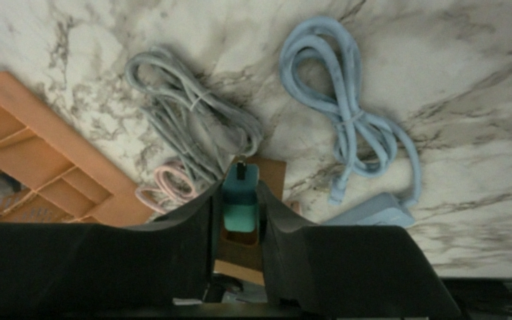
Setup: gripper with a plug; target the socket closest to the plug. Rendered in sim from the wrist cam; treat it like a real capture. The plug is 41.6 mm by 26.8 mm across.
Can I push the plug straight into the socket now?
No. Swing the plug's back end 9 degrees nearer to the camera, pivoting on its leading end. Twist it 9 degrees clockwise, as seen from its back end. Shift the plug 2.2 mm to the right. Then push it straight in.

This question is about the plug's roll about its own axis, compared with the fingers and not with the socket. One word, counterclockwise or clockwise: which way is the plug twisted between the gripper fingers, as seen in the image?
clockwise

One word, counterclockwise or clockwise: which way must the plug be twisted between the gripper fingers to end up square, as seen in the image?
counterclockwise

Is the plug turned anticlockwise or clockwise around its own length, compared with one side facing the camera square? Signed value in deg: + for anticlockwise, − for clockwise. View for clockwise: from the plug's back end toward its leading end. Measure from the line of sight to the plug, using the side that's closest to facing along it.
-8
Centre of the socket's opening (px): (244, 218)
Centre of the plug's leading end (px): (242, 214)
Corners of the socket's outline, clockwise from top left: (236, 196), (265, 203), (255, 247), (219, 237)
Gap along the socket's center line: 4.4 mm
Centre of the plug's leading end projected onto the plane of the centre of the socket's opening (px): (242, 217)
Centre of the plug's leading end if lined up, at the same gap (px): (244, 216)
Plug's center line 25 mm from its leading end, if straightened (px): (242, 197)
